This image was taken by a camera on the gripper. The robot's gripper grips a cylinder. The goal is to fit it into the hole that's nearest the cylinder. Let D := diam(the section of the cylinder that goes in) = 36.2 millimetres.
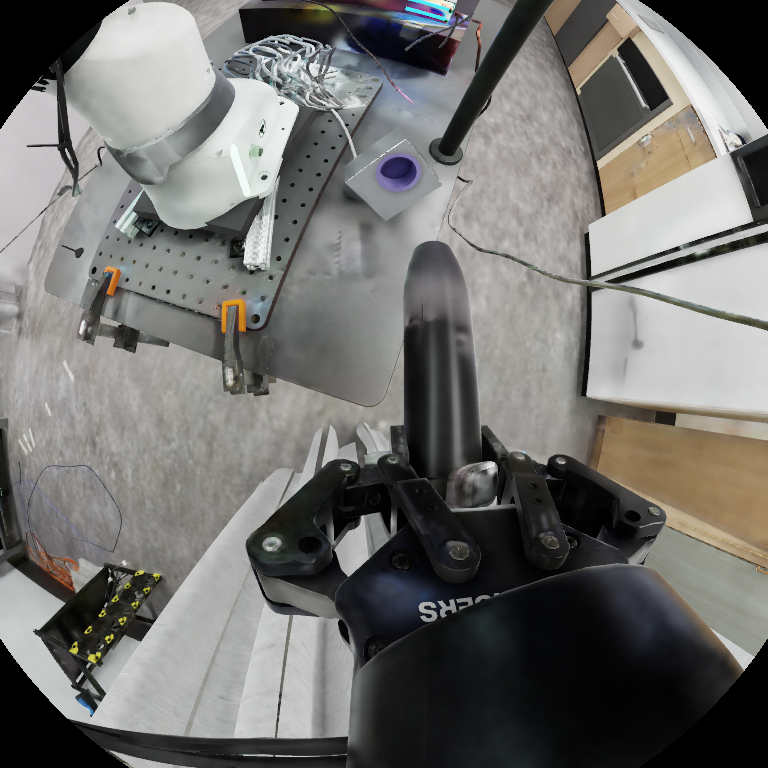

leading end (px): (432, 251)
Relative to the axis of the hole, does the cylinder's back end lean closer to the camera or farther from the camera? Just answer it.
farther
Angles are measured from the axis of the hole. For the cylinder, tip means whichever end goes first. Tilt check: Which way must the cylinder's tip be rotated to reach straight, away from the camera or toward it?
The tip must be rotated 8° away from the camera.
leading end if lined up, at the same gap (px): (430, 266)
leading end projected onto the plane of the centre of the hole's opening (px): (398, 161)
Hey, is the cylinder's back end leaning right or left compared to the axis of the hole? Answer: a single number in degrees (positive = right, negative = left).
-10
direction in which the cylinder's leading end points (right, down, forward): [0.02, -0.96, 0.29]
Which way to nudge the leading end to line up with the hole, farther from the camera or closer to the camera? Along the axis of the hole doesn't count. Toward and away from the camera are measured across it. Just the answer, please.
farther
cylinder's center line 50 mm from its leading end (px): (437, 318)
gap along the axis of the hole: 152.5 mm
